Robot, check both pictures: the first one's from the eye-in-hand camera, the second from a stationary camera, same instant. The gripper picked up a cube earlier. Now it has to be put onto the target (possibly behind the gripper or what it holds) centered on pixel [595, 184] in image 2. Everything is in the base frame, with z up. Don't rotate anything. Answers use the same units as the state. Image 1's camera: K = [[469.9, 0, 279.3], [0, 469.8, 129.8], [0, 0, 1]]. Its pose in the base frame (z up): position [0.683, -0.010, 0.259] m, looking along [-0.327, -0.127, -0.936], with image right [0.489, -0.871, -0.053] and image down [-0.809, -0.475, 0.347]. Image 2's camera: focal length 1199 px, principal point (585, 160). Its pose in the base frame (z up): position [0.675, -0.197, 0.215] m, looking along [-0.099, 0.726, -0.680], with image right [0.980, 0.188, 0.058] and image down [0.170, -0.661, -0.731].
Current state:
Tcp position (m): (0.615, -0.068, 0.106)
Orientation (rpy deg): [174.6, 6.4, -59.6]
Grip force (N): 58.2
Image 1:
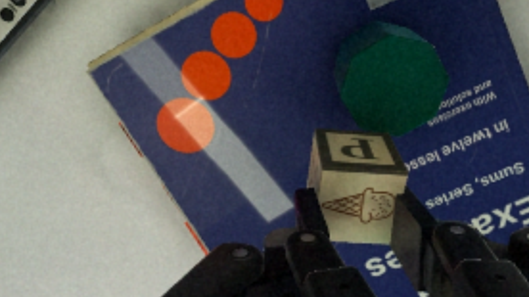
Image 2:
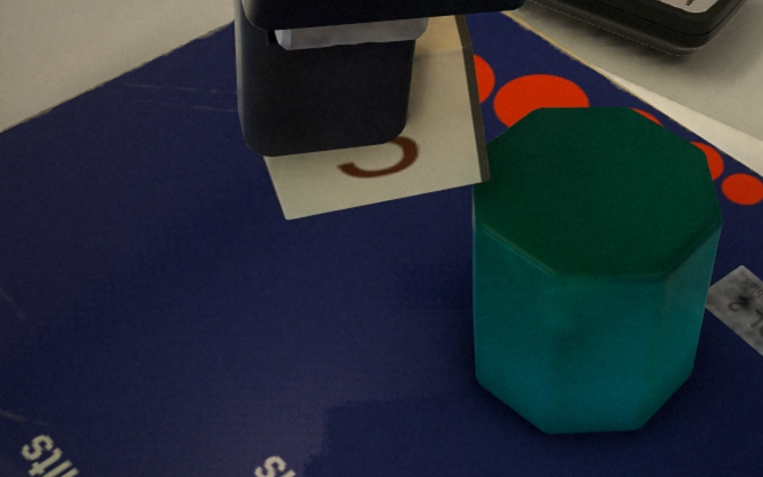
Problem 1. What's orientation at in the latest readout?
[174.6, 6.4, -59.6]

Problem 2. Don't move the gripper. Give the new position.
(0.615, -0.068, 0.106)
